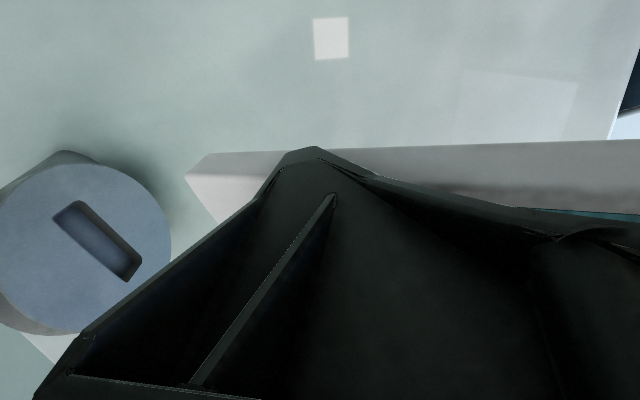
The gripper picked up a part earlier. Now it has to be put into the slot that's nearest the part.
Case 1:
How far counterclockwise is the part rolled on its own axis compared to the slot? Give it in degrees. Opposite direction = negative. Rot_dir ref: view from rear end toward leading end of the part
5
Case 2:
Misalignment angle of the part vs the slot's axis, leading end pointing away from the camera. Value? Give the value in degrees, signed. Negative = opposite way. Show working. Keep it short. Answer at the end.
Leading end at x=224, y=206
10 mm back along its center line: x=238, y=207
If it were straight, that would be at x=241, y=201
The difference has a component of 2.9 px toward the camera
At about 1.21 px/mm, that's 2.9 / 1.21 = 2.4 mm
Its rear end leans asin(2.4 / 10) = 14° that way, so its leading end points away from the camera
Final answer: 14
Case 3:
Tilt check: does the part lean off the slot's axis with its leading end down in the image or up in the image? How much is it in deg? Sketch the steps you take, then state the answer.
Leading end at x=224, y=206
10 mm back along its center line: x=238, y=207
If it were straight, that would be at x=241, y=201
The difference has a component of 5.3 px down in the image
At about 2.07 px/mm, that's 5.3 / 2.07 = 2.6 mm
Its rear end leans asin(2.6 / 10) = 15° that way, so its leading end points up in the image
Final answer: Up, 15 degrees
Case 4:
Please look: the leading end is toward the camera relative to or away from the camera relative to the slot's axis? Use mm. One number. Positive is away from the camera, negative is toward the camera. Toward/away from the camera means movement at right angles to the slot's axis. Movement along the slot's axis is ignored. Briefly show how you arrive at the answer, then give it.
Leading end at x=224, y=206, slot at x=103, y=242
Gap along the axis ≈ 97.2 mm
Pushed straight in, it lands at x=96, y=242
Its miss has a component of 7.0 px toward the camera
Scale that way ≈ 1.7 px/mm
Offset = 7.0 / 1.7 = 4.1 mm
Final answer: -4.1
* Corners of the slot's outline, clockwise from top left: x=49, y=219, x=78, y=196, x=145, y=259, x=126, y=284
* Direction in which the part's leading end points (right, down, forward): [-0.85, -0.06, 0.53]
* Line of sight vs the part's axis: 41 degrees
